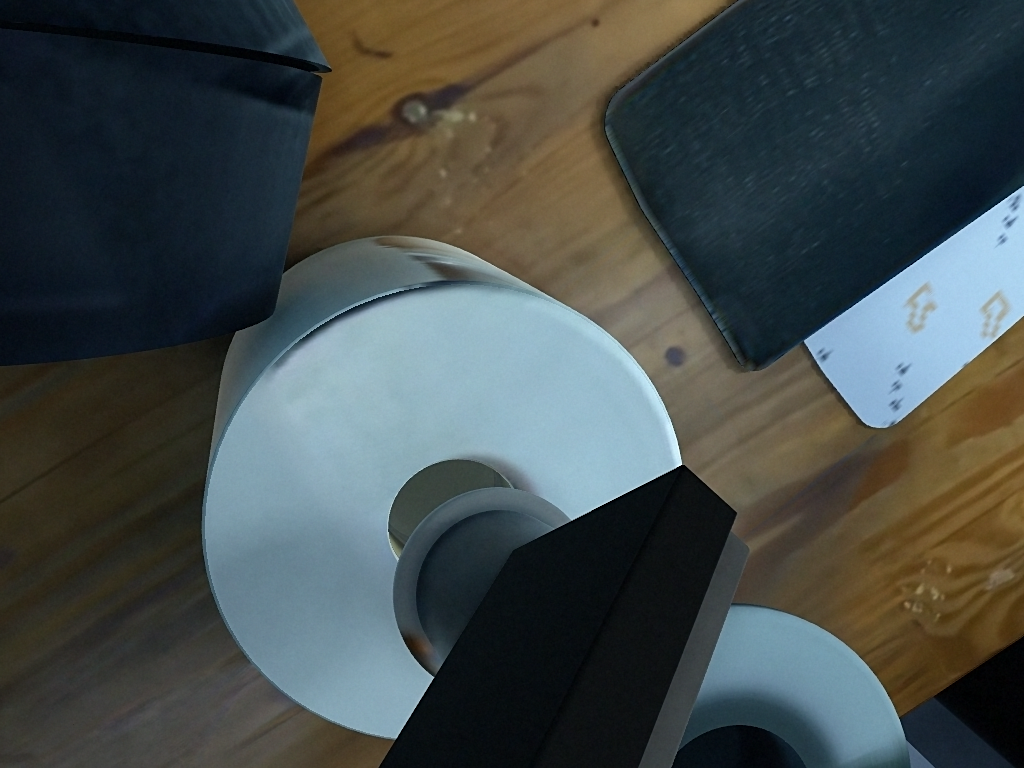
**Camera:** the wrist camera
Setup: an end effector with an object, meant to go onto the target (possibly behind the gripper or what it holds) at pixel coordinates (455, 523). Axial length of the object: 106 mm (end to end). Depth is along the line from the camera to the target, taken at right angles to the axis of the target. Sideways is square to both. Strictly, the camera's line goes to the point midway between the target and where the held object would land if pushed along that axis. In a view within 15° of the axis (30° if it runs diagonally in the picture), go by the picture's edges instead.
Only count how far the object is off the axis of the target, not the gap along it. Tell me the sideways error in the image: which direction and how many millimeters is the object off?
Right, 1.7 mm

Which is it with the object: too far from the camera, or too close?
Too far from the camera, 5.7 mm.

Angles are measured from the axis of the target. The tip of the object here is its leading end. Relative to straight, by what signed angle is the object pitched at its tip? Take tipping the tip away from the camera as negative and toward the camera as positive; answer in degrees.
-11°

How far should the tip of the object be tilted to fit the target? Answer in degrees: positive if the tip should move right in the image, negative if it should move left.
+6°
